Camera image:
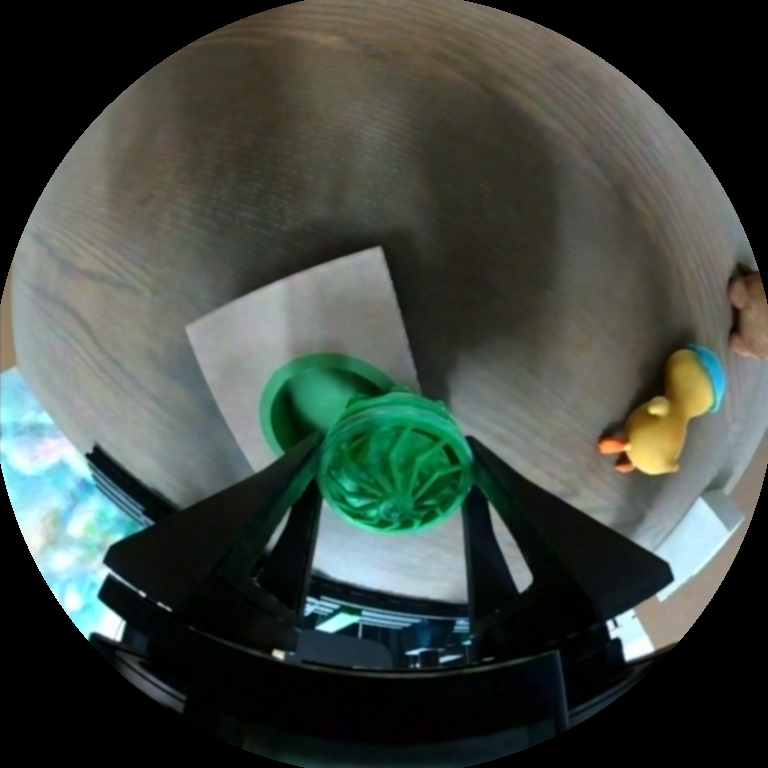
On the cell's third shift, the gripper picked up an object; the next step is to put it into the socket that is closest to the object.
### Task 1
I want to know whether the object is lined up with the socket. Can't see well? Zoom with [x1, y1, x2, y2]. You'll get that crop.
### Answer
[170, 230, 580, 640]
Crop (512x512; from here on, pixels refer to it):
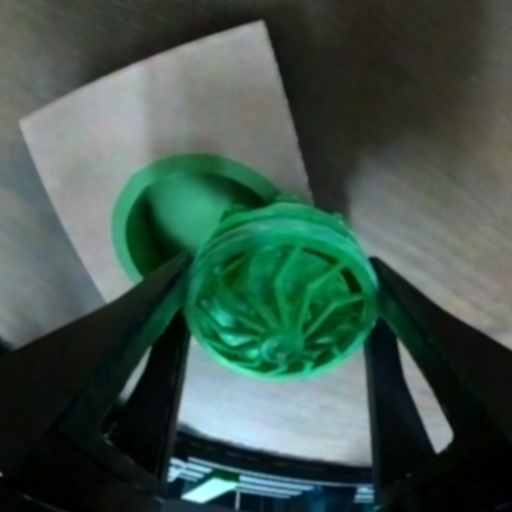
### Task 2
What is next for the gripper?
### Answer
Swing the object's tail end 3° away from the camera, pivoting on its leading end. Shift the object 25 mm left. Then slide it straight in.
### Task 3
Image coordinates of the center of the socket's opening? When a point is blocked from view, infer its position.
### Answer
(202, 249)
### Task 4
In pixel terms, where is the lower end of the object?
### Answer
(280, 268)
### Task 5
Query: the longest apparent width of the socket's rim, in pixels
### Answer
165 px
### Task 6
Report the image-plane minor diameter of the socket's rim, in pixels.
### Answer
136 px
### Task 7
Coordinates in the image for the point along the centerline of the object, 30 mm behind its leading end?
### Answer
(280, 335)
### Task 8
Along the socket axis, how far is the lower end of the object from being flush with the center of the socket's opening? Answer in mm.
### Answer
2 mm
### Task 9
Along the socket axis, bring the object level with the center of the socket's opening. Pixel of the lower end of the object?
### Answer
(280, 264)
